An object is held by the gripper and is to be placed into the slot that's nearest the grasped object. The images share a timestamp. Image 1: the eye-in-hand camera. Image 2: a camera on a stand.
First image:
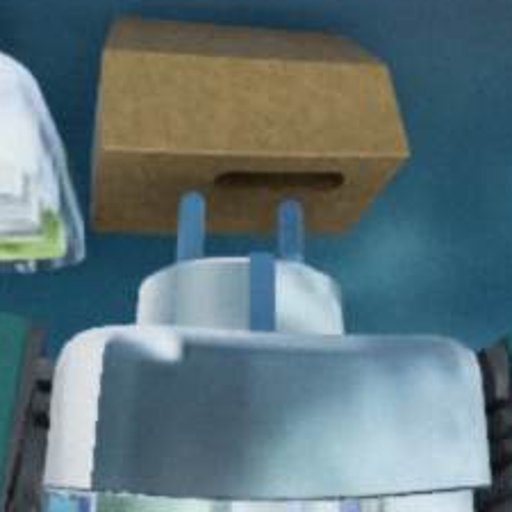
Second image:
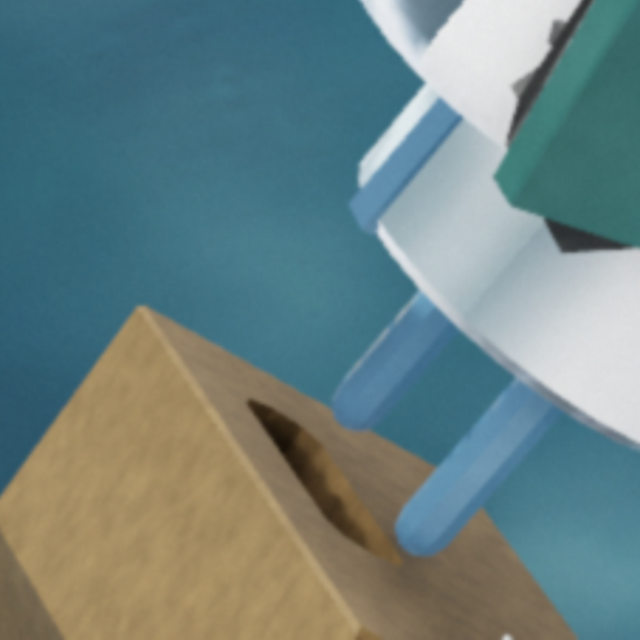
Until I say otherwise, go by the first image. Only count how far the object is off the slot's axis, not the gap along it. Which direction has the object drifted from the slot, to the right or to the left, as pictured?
It has drifted to the left.

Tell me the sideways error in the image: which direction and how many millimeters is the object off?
Left, 7.6 mm

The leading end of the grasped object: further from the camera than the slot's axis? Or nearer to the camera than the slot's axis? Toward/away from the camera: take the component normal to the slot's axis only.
Nearer

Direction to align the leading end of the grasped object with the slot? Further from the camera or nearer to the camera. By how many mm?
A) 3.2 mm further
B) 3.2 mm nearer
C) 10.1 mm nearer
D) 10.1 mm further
A

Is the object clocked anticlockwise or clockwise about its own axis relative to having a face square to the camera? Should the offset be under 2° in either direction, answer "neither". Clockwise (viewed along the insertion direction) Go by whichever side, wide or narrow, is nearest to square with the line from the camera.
Clockwise
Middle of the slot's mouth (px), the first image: (279, 182)
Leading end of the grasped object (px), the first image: (242, 197)
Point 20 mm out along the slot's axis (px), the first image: (292, 275)
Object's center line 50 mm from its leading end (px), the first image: (237, 458)
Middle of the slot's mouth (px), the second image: (323, 480)
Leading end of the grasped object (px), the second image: (374, 484)
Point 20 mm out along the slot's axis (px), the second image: (462, 290)
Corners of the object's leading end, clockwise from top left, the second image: (317, 400), (355, 422), (433, 570), (394, 548)
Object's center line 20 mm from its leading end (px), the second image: (528, 305)
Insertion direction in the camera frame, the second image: [-0.58, 0.80, 0.15]
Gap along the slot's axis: 3.9 mm
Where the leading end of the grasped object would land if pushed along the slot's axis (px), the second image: (347, 521)
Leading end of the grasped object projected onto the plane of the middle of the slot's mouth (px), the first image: (240, 180)
